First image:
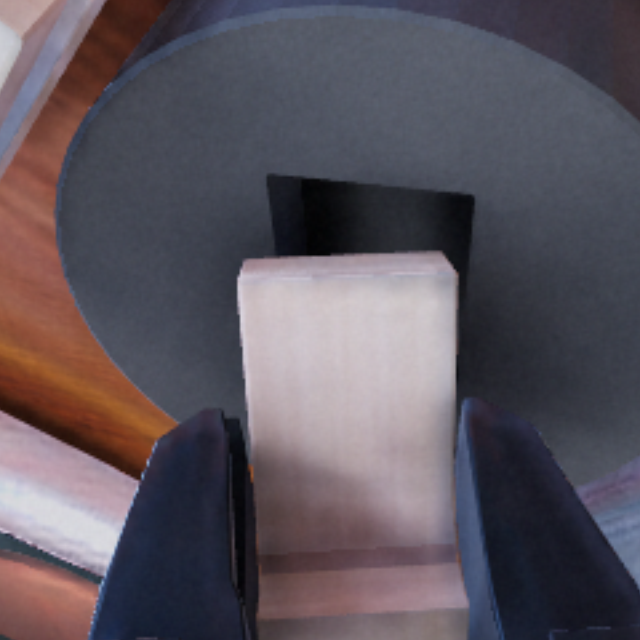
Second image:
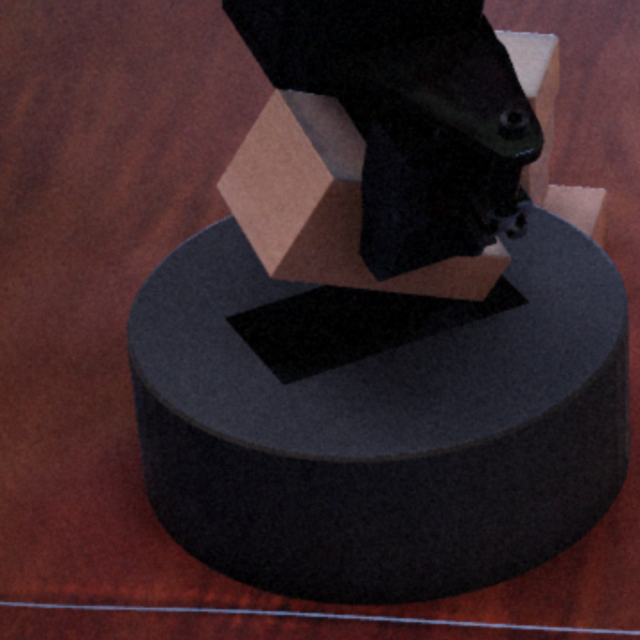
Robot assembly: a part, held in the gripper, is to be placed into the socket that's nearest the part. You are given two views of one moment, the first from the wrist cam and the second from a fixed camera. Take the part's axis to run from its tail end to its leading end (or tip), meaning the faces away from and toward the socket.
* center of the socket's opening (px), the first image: (371, 331)
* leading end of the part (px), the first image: (350, 437)
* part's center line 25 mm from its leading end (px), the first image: (360, 516)
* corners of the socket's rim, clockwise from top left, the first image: (265, 173), (475, 194), (450, 449), (299, 427)
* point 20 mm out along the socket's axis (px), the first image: (347, 423)
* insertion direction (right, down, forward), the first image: [0.19, -0.75, 0.64]
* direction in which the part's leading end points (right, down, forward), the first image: [-0.07, -0.36, 0.93]
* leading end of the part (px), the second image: (350, 245)
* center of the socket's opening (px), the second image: (377, 310)
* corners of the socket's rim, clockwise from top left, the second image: (224, 318), (465, 239), (530, 302), (283, 385)
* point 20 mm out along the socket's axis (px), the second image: (372, 234)
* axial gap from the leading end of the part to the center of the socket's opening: 18.8 mm
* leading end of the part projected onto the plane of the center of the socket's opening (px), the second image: (356, 317)
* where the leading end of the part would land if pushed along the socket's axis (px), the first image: (372, 352)
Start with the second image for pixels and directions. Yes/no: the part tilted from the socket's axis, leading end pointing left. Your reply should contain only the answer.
yes
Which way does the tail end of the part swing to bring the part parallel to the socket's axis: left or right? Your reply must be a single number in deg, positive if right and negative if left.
-32.2
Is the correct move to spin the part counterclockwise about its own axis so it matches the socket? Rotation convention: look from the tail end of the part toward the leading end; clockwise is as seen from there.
no
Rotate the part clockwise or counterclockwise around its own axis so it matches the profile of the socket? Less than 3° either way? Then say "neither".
neither
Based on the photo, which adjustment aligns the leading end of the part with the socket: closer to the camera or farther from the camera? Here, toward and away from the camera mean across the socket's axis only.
farther
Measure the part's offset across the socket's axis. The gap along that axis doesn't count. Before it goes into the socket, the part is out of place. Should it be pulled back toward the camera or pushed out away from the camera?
Pushed out
